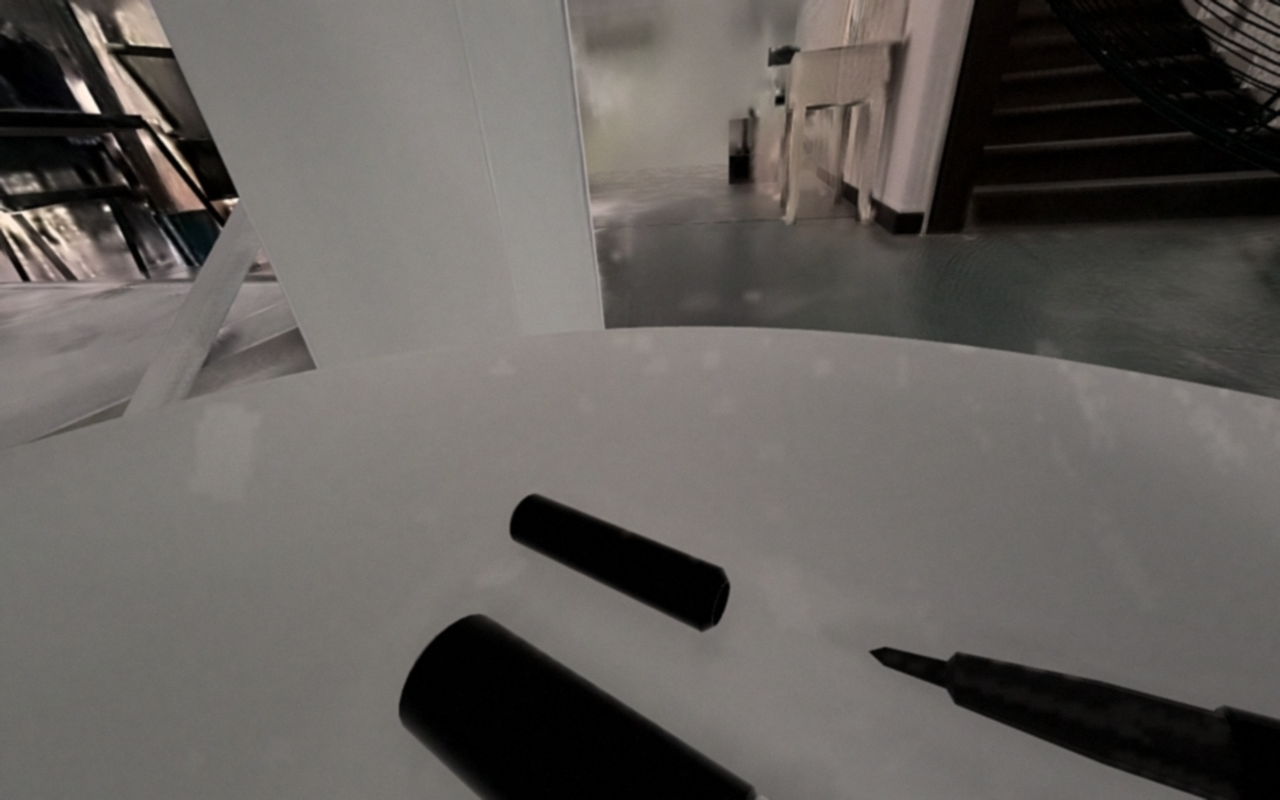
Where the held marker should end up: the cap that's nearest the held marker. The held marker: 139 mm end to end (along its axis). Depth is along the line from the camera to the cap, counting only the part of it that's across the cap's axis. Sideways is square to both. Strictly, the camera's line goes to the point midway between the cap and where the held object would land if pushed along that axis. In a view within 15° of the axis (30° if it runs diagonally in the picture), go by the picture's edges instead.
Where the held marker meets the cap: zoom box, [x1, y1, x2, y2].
[560, 200, 1160, 800]
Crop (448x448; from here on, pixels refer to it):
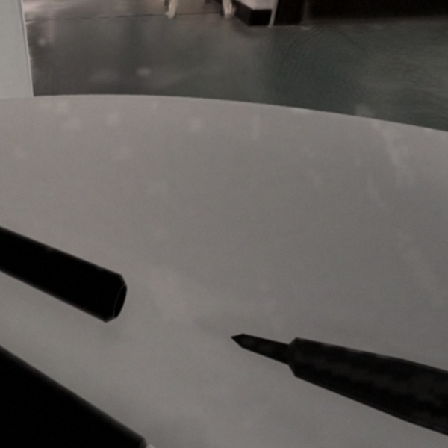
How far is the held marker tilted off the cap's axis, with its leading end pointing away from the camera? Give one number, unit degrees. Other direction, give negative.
12
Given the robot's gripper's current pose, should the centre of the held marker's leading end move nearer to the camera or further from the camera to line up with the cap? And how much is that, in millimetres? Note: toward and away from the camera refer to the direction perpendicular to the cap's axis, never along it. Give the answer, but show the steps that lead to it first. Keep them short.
Leading end at [230, 336], cap at [120, 301]
Gap along the axis ≈ 20.8 mm
Pushed straight in, it lands at [124, 291]
Its miss has a component of 0.6 px further from the camera
Scale that way ≈ 1.16 px/mm
Offset = 0.6 / 1.16 = 0.5 mm
Answer: nearer, 0.5 mm
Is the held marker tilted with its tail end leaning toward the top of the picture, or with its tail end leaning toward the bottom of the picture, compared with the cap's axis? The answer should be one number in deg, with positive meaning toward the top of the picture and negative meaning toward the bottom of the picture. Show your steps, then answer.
Leading end at [230, 336]
20 mm back along its center line: [376, 381]
If it were straight, that would be at [370, 396]
The difference has a component of 16.5 px toward the top of the picture
At about 7.14 px/mm, that's 16.5 / 7.14 = 2.3 mm
Its tail end leans asin(2.3 / 20) = 7° that way, so its leading end points toward the bottom of the picture
Answer: 7
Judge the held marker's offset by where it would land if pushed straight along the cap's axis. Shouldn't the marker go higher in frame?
No
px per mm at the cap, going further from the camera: 1.2
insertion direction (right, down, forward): [-0.85, -0.20, 0.49]
